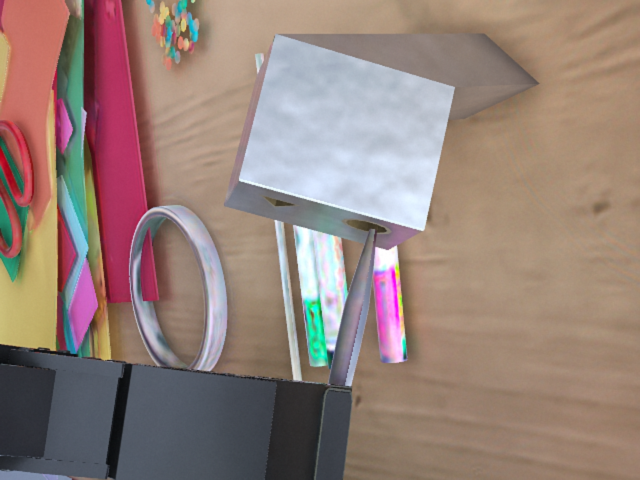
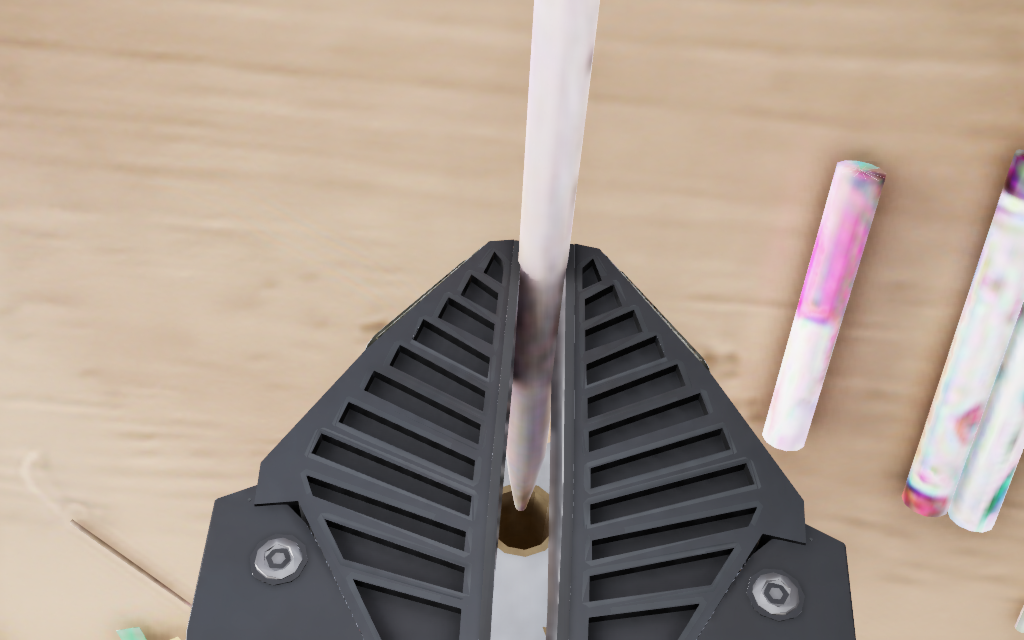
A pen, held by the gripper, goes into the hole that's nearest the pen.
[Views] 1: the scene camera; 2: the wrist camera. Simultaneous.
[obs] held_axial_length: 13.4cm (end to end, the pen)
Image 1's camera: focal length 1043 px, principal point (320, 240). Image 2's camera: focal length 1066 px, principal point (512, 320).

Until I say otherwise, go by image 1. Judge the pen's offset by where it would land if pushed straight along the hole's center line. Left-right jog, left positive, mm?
2.2 mm

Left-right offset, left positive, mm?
-2.2 mm

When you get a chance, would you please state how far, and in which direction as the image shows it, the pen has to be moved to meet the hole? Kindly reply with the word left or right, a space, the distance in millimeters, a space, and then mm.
left 2.2 mm

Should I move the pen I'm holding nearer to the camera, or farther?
I should move it nearer.

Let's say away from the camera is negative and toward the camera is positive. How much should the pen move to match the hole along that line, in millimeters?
+1.1 mm

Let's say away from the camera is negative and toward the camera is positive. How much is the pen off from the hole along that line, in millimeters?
-1.1 mm
